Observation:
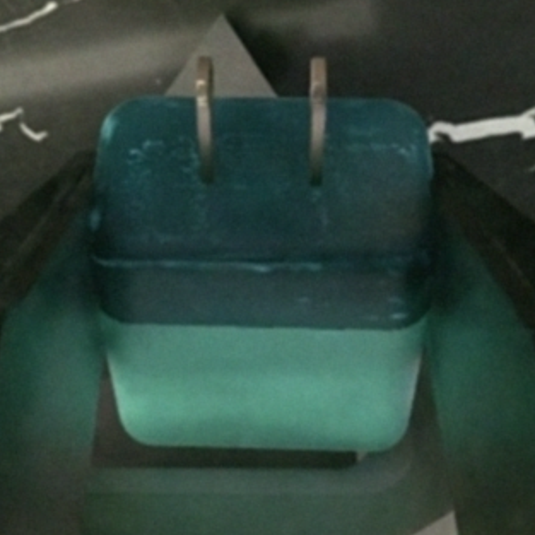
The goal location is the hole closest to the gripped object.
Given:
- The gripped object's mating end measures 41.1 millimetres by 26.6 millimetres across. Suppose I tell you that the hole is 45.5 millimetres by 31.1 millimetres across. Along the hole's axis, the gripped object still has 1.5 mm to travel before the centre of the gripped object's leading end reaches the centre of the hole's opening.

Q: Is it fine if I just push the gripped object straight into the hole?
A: Not yet. Tilt the gripped object's rear end 2.7 degrees away from the camera, pivoting on its leading end. Roll it 2.4 degrees counterclockwise, as seen from its rear end. Move the gripped object 7 mm left. Then push it straight in.
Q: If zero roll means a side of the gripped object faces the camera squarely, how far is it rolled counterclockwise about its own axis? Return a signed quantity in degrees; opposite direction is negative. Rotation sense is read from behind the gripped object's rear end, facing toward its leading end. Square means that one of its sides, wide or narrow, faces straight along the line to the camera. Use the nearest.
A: -1.8
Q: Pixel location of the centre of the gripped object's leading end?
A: [264, 374]
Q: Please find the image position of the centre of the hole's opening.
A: [215, 371]
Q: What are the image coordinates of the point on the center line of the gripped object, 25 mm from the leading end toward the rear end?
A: [263, 270]
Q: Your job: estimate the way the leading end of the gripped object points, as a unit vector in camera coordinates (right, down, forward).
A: [0.03, 0.75, 0.66]
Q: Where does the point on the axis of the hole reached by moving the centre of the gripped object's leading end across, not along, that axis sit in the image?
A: [215, 365]
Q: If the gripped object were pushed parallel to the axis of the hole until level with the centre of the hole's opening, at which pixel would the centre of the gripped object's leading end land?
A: [264, 380]
